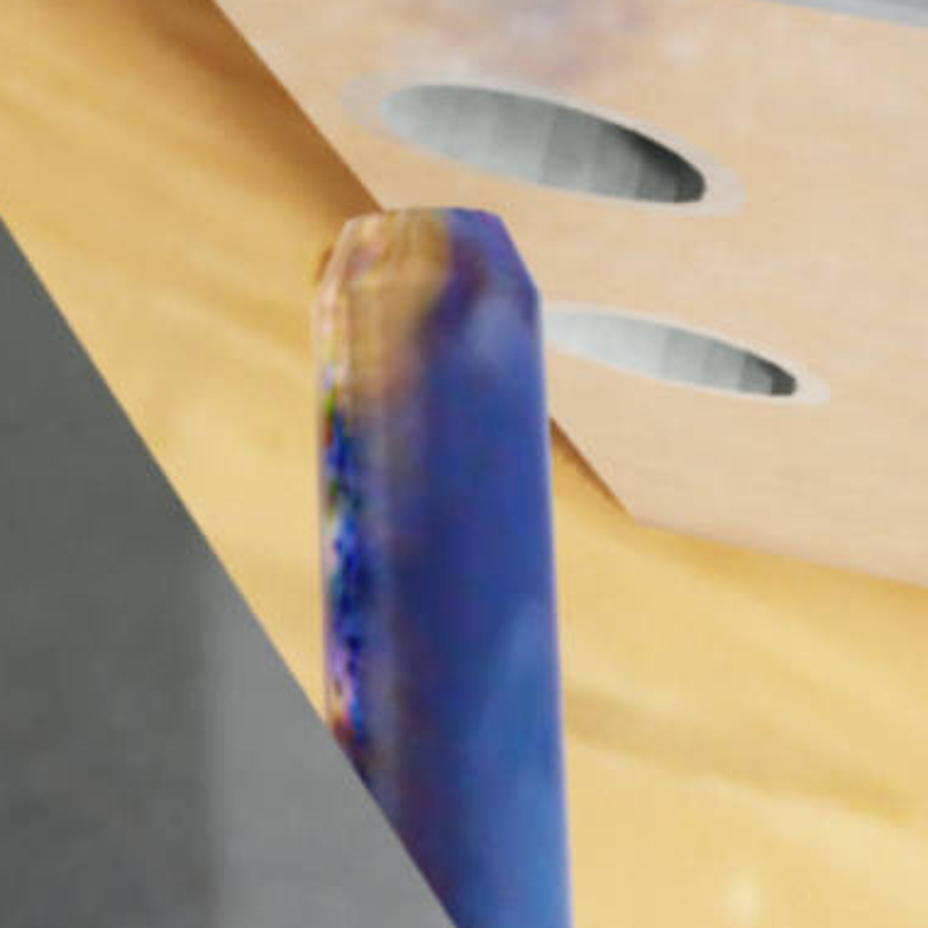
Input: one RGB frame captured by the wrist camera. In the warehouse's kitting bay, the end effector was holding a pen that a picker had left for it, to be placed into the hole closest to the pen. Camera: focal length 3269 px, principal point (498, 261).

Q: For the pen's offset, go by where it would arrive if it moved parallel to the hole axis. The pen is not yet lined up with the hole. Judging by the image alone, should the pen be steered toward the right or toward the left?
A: Toward the right
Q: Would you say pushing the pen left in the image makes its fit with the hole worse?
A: Yes
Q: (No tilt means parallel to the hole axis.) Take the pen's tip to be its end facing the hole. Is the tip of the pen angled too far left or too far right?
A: Too far left
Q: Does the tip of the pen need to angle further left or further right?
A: Further right
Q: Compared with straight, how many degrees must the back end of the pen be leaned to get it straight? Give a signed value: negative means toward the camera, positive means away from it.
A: -5°
